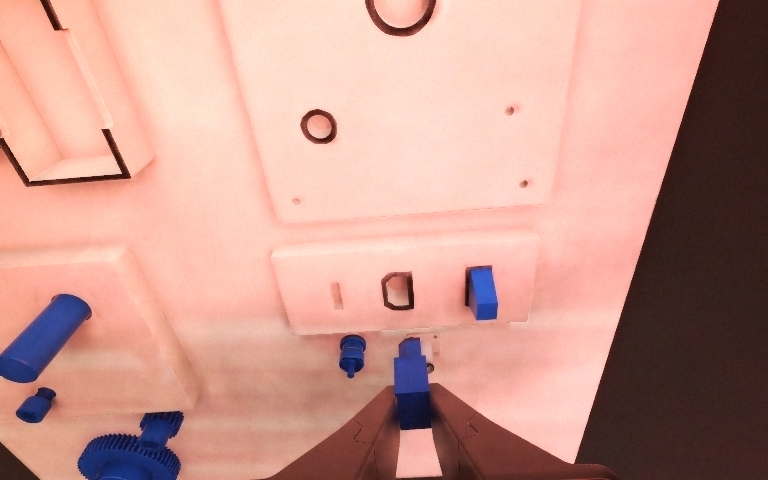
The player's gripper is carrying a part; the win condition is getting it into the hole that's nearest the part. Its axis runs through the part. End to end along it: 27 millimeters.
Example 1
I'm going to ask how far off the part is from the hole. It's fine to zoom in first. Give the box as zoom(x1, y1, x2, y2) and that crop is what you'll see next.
zoom(310, 240, 510, 440)
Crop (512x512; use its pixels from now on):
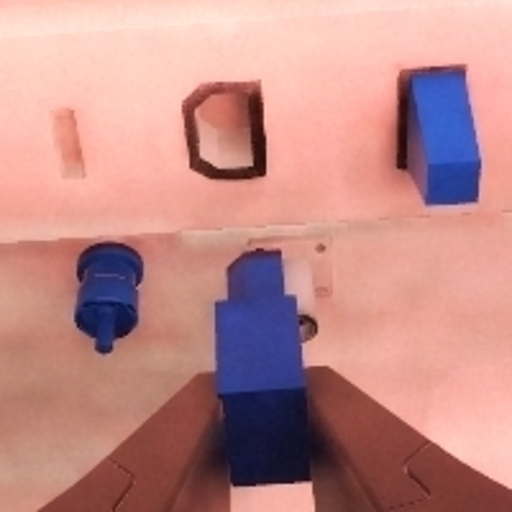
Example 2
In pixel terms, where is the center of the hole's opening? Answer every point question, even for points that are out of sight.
(223, 133)
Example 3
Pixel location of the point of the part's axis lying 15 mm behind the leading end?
(262, 367)
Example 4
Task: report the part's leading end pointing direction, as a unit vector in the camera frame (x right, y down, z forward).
[0.00, -0.54, 0.84]
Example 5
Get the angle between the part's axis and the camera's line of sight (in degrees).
48
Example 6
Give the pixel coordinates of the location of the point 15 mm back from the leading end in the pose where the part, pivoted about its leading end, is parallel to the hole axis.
(262, 369)
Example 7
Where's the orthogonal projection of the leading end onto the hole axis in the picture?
(229, 264)
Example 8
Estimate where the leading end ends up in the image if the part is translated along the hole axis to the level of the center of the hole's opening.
(248, 157)
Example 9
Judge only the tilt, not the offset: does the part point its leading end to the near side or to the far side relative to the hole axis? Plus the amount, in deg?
1° to the far side
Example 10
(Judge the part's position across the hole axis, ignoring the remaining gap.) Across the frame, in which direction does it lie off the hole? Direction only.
right
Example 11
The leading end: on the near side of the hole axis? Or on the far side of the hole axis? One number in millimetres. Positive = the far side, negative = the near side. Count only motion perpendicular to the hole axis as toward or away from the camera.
6.2
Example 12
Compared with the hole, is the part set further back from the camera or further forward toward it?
Further back
